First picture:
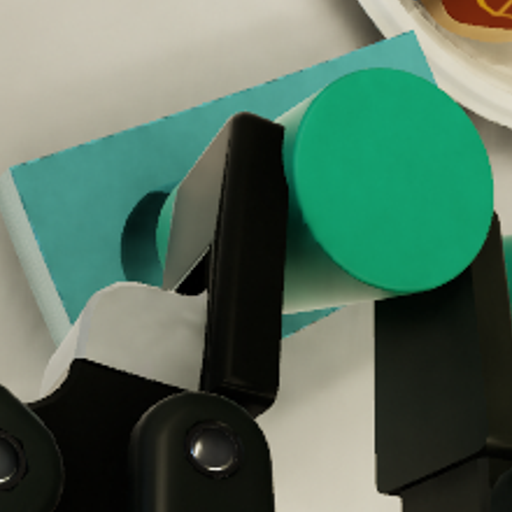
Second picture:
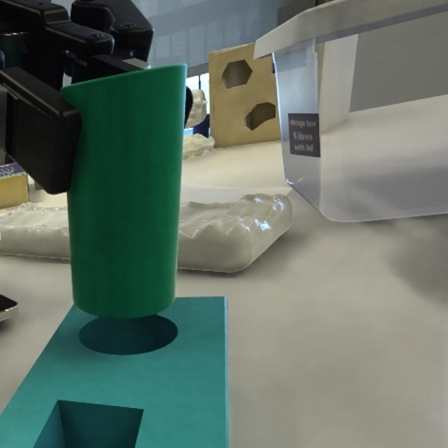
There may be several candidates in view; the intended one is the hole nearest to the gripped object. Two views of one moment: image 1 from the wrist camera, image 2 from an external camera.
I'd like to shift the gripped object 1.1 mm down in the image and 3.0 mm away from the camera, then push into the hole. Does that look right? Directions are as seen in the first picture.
Not yet. That move goes the wrong way. Swing the gripped object's back end 4.1° down in the image, pivoting on its leading end. Shift the gripped object 1.1 mm down in the image and 3.0 mm toward the camera. Then slide it straight in.
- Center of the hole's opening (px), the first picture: (194,253)
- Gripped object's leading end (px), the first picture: (231,242)
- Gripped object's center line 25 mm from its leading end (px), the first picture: (288,221)
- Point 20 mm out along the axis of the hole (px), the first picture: (231,248)
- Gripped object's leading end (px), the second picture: (122,297)
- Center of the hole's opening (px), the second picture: (126,331)
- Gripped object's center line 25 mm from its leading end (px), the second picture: (121,214)
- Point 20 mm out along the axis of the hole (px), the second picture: (121,271)
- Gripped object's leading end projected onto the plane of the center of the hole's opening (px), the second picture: (125,336)
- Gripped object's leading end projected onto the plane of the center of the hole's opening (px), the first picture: (207,246)
